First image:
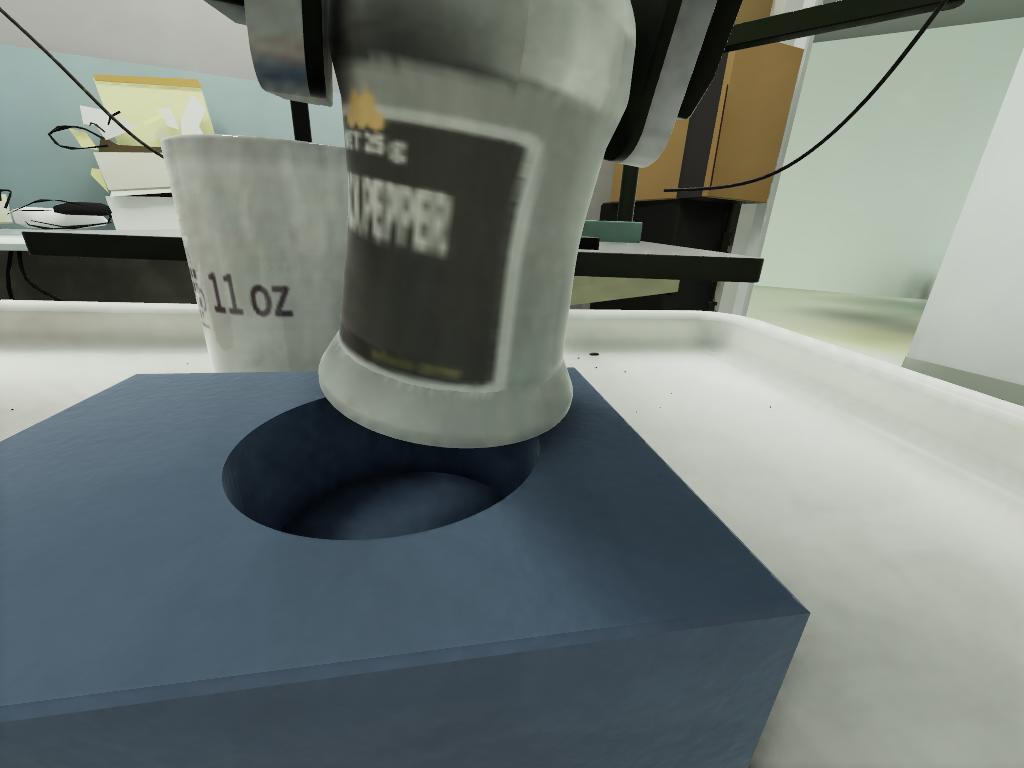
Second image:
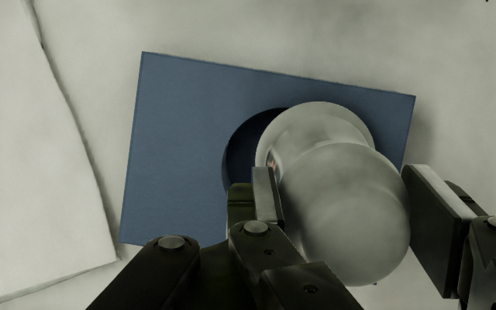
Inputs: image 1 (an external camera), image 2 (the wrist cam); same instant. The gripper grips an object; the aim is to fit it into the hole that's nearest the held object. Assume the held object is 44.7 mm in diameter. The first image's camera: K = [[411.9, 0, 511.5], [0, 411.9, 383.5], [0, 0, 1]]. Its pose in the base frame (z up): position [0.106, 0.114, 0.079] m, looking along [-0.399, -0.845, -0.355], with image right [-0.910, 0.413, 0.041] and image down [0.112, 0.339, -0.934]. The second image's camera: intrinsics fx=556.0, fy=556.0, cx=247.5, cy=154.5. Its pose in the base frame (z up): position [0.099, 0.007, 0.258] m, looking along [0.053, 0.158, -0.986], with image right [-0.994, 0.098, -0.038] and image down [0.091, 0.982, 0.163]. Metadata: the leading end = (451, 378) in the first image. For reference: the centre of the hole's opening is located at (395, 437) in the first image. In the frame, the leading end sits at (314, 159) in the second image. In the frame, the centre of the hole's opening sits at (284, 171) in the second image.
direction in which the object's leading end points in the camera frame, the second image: [-0.04, -0.29, 0.96]
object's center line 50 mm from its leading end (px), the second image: (342, 212)
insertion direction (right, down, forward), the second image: [0.04, -0.16, 0.99]

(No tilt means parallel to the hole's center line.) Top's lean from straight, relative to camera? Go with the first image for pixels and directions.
7° toward the camera.
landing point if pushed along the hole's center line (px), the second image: (313, 156)

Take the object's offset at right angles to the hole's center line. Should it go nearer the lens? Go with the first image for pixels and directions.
Yes
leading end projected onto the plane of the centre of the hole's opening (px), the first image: (452, 416)
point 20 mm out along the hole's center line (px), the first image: (387, 323)
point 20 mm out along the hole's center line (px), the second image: (286, 181)

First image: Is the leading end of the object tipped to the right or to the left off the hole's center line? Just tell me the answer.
left
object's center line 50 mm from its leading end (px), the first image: (487, 42)

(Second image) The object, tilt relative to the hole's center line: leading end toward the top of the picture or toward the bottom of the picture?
up

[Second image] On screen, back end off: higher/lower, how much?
Lower, 8°

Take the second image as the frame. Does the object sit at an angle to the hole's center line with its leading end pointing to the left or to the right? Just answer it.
left

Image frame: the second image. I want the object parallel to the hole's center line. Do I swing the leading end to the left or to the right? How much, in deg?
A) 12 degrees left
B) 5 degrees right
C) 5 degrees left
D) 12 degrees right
B
